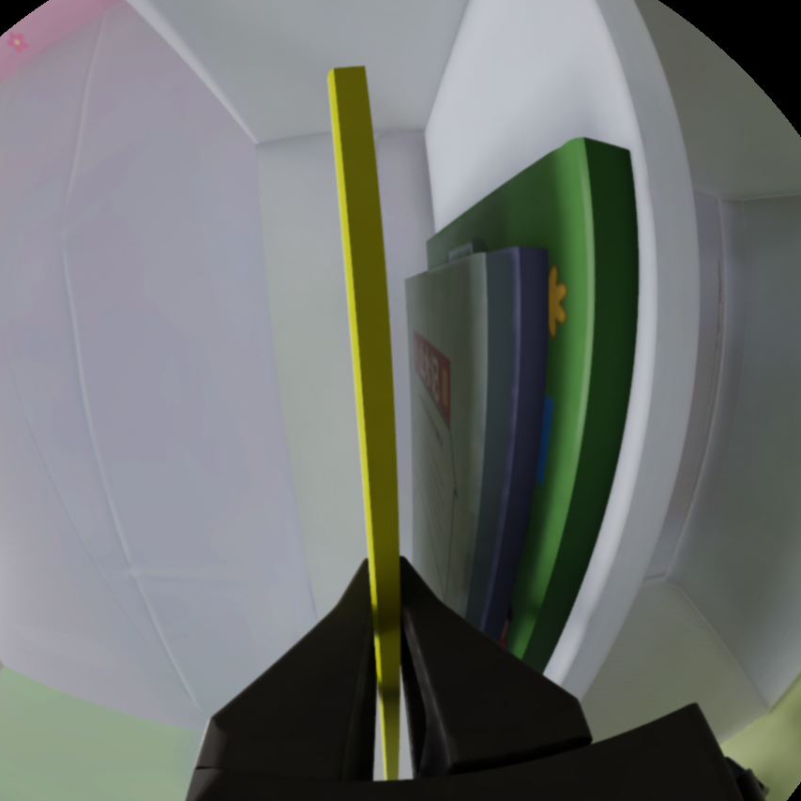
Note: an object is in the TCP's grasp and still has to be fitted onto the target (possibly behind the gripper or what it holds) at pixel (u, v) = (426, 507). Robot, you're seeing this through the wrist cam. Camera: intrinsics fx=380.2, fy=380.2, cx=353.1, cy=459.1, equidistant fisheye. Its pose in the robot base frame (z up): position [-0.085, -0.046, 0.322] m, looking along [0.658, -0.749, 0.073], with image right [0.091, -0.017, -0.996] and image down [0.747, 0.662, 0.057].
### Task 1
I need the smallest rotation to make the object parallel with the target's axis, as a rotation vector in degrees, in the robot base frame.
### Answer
[1, 0, 0]
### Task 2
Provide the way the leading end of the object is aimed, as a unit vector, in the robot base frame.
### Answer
[0.01, -0.01, -1.00]
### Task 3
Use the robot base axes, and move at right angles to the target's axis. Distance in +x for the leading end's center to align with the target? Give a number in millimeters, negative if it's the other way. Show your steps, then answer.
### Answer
Move down in the image ≈ 10.3 mm, along [0.68, 0.74, 0.00]
Move away from the camera ≈ 8.8 mm, along [0.74, -0.68, 0.00]
x: 10.3 × 0.68 + 8.8 × 0.74 = 13.5 mm
Answer: 13.5
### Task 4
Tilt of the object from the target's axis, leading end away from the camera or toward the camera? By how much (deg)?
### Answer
away, 1°
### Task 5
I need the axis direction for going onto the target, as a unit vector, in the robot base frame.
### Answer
[0.00, 0.00, -1.00]
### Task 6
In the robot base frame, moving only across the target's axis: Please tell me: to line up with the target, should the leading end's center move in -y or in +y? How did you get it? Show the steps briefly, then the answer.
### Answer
Move down in the image ≈ 10.3 mm, along [0.68, 0.74, 0.00]
Move away from the camera ≈ 8.8 mm, along [0.74, -0.68, 0.00]
y: 10.3 × 0.74 + 8.8 × -0.68 = 1.6 mm
Answer: +y
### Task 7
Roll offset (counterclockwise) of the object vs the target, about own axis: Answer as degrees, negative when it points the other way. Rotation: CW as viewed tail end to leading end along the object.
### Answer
1
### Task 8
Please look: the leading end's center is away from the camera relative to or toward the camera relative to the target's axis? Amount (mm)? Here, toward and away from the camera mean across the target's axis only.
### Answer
Can't tell exactly from this view: probably between 17.0 mm toward and 2.0 mm toward. I'd look again from closer, or from another side.
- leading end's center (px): (385, 485)
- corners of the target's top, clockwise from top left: (403, 278), (472, 249), (432, 755), (412, 567)
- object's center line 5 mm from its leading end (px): (373, 486)
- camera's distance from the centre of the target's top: 16.4 cm
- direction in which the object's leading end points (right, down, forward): [1.00, -0.06, -0.06]
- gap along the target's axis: 17.2 mm
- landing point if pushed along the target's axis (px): (427, 482)
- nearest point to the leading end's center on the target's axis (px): (387, 510)
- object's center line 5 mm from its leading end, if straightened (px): (373, 485)
